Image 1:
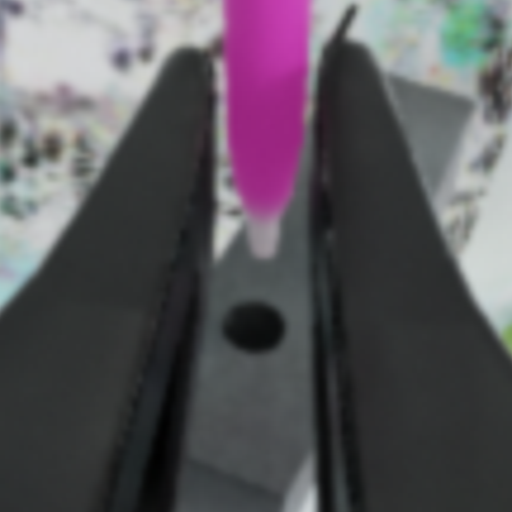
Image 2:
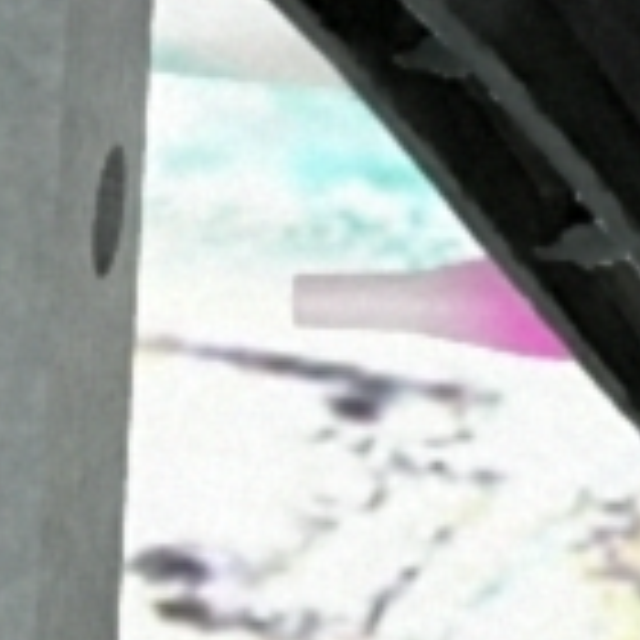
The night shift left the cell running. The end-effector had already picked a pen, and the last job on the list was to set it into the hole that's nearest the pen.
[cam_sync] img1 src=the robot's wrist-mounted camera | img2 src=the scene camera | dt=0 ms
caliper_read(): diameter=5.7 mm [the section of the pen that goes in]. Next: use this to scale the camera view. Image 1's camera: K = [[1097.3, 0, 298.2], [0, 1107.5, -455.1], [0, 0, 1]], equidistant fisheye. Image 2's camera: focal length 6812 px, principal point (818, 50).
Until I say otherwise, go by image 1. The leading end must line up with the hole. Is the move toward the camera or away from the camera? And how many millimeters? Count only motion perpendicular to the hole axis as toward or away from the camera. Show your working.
Image 1: leading end at (263, 247), hole at (254, 327)
Image 2: leading end at (296, 300), hole at (109, 211)
Let g be the gap along the axis, d the offset away from image 1's camera, and s the offset to the right in image 1
s ≈ 0.0 mm
In image 1 it looks 8.9 mm out along the axis: 0.54 g + 0.84 d = 8.9
In image 2 it looks 10.1 mm out along the axis: 0.98 g + 0.14 d - 0.16 s = 10.1
Solving: g = 9.7 mm, d = 4.4 mm
Answer: Toward, 4.4 mm

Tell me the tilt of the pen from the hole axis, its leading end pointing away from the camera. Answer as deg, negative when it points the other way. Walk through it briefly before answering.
If it were straight, the pen would be seen about 37° from end-on
It's seen about 31° from end-on
Its tail end leans 37 - 31 = 6° toward the camera, so its leading end points away from the camera
Answer: 6

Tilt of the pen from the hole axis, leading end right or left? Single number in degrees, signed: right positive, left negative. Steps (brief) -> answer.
Leading end at (263, 247)
30 mm back along its center line: (266, 75)
If it were straight, that would be at (284, 50)
The difference has a component of 15.3 px left
At about 11.41 px/mm, that's 15.3 / 11.41 = 1.3 mm
Its tail end leans asin(1.3 / 30) = 2° that way, so its leading end points right
Answer: 2
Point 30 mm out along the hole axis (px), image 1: (272, 155)
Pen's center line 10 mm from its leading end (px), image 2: (487, 302)
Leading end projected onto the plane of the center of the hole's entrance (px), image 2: (112, 277)
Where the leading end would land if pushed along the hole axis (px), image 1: (257, 296)

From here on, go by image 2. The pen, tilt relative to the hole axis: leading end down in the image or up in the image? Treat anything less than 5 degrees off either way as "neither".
Down

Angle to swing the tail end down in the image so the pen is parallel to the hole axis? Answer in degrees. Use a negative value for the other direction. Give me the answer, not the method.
7

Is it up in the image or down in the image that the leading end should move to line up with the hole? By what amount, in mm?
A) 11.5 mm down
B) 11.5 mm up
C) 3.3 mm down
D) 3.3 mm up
D

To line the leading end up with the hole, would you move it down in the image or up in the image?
Up
